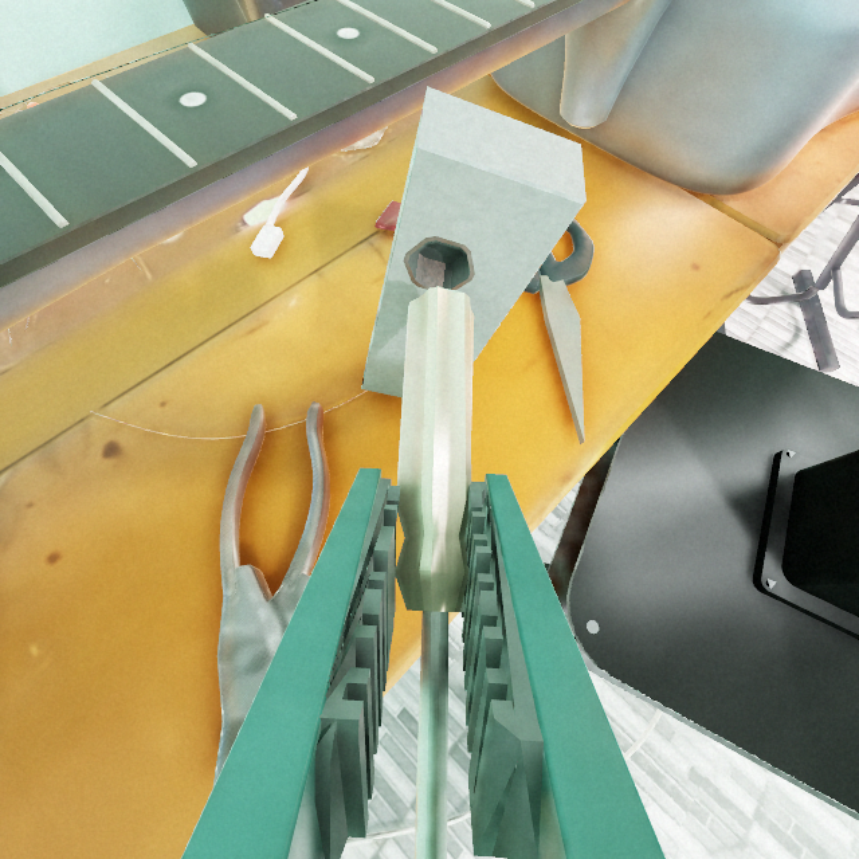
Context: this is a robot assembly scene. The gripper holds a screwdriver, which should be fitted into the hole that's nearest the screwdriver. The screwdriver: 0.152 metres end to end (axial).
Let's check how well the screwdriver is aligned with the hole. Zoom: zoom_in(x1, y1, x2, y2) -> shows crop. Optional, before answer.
zoom_in(290, 60, 790, 560)
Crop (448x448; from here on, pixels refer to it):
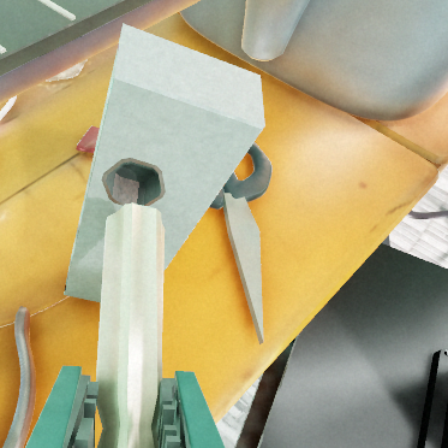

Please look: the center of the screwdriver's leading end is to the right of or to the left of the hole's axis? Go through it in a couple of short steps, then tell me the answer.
Leading end at [136, 216], hole at [134, 185]
Gap along the axis ≈ 19.1 mm
Pushed straight in, it lands at [141, 165]
Its miss has a component of 5.1 px to the right
Scale that way ≈ 3.31 px/mm
Offset = 5.1 / 3.31 = 1.5 mm
Answer: Right

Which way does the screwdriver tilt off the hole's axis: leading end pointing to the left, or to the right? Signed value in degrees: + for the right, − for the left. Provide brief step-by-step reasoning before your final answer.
Leading end at [136, 216]
50 mm back along its center line: [131, 400]
If it were straight, that would be at [116, 400]
The difference has a component of 14.3 px to the right
At about 4.69 px/mm, that's 14.3 / 4.69 = 3.0 mm
Its tail end leans asin(3.0 / 50) = 3° that way, so its leading end points to the left
Answer: -3

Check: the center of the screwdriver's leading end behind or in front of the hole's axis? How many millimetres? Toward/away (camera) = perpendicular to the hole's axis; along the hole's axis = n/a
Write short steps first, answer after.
Leading end at [136, 216], hole at [134, 185]
Gap along the axis ≈ 19.1 mm
Pushed straight in, it lands at [141, 165]
Its miss has a component of 21.3 px toward the viewer
Scale that way ≈ 2.66 px/mm
Offset = 21.3 / 2.66 = 8.0 mm
Answer: 8.0 mm in front

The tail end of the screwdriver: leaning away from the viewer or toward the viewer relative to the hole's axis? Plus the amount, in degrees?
1 degree toward
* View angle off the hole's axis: 44 degrees
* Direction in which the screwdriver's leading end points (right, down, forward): [0.03, -0.91, 0.41]
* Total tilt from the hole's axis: 4 degrees
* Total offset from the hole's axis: 8.2 mm
